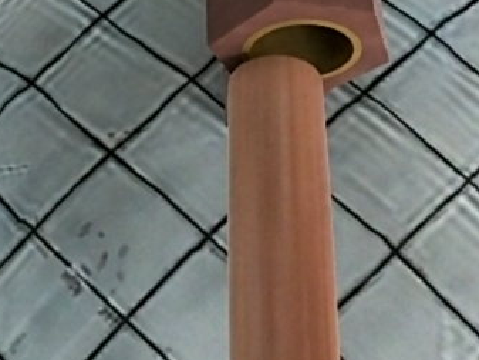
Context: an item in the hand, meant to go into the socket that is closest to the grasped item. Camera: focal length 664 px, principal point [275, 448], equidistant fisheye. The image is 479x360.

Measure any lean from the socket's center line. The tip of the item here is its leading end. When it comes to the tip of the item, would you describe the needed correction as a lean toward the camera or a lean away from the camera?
Toward
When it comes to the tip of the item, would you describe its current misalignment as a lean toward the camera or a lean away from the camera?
Away
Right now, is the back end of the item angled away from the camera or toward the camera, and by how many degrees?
Toward the camera, 8 degrees
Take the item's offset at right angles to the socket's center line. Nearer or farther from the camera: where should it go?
nearer
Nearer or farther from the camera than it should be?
farther
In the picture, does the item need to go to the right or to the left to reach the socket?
It needs to go to the right.
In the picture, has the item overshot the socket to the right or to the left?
It has overshot to the left.
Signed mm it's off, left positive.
8 mm
